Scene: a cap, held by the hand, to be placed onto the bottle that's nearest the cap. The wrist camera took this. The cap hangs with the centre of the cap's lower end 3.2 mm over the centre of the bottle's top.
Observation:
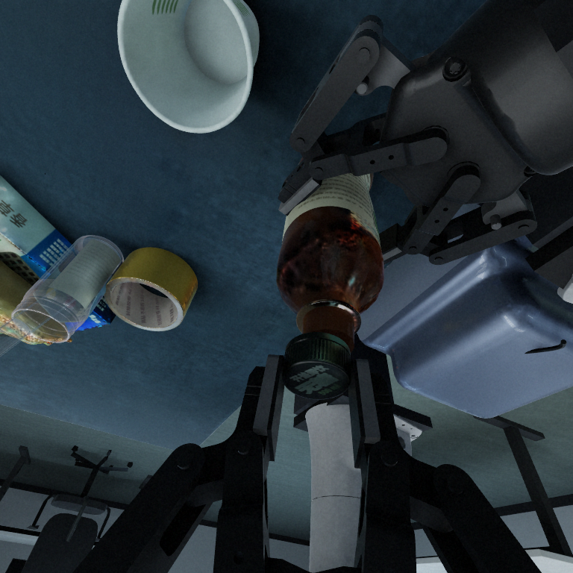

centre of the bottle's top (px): [327, 345]
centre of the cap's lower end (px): [317, 353]
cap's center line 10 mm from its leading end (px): [317, 371]
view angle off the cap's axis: 52°
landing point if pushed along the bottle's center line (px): [317, 347]
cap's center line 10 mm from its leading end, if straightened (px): [317, 372]
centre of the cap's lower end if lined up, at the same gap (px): [327, 351]

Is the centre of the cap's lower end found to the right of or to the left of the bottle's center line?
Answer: left

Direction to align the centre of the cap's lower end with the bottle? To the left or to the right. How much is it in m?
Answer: 0.005 m right

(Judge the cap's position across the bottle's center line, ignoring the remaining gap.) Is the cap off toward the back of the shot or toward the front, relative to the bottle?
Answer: Toward the back

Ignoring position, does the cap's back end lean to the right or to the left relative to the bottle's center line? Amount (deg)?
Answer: 0°

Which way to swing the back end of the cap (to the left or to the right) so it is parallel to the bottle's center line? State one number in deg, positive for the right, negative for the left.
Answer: 0

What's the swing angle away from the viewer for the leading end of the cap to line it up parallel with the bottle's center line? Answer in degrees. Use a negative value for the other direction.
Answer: -4

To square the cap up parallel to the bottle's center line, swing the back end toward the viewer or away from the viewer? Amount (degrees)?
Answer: 4° away
